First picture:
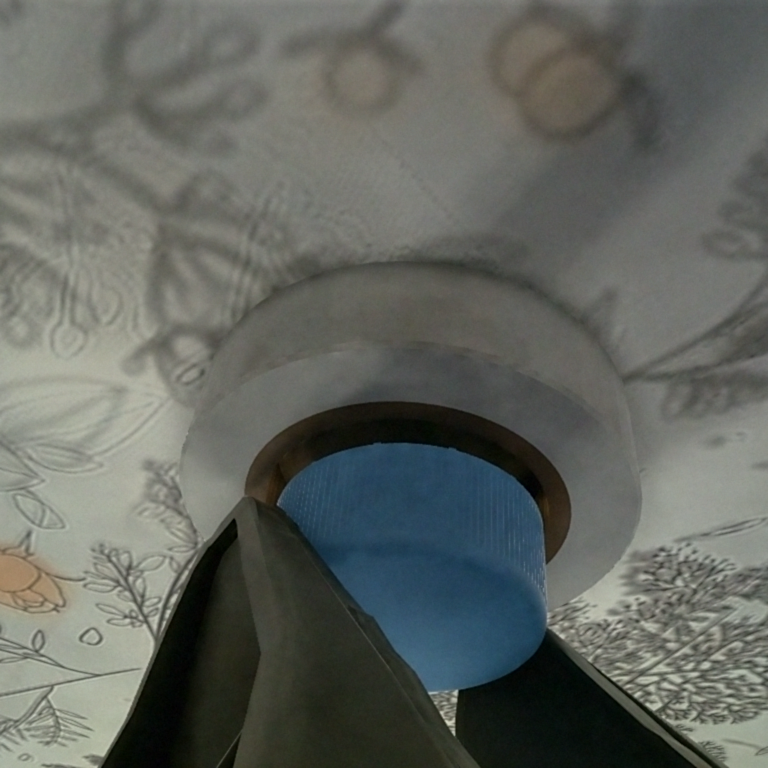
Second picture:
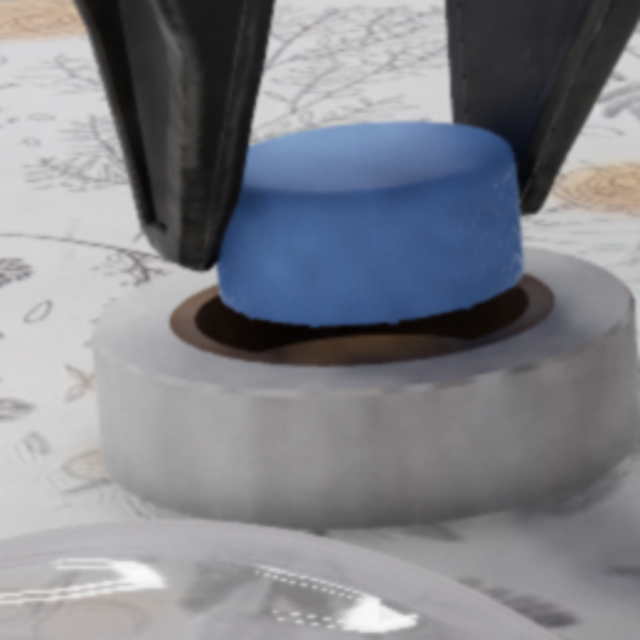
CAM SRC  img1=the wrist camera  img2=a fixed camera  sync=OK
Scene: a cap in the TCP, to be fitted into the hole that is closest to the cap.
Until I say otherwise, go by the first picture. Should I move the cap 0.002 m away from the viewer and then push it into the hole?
Yes. It's already straight, so go ahead.
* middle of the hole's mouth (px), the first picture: [405, 516]
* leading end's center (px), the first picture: [407, 528]
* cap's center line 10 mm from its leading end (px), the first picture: [403, 600]
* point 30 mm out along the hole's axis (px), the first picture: [385, 752]
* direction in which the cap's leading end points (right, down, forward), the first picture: [0.07, -0.71, 0.70]
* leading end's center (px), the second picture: [371, 282]
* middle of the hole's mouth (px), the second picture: [361, 308]
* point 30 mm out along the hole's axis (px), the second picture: [344, 34]
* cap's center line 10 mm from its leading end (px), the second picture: [363, 191]
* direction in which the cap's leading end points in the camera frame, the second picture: [0.10, 0.96, 0.25]
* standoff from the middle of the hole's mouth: 0.003 m
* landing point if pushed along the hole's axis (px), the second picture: [373, 311]
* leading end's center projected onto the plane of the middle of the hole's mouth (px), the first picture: [409, 506]

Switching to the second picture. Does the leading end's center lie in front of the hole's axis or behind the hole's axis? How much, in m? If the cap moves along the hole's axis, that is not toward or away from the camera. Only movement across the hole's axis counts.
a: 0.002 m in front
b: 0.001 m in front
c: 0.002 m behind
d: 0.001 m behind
a

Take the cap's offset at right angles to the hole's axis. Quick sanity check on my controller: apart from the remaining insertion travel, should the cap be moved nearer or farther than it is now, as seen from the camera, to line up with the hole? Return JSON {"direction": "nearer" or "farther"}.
{"direction": "farther"}
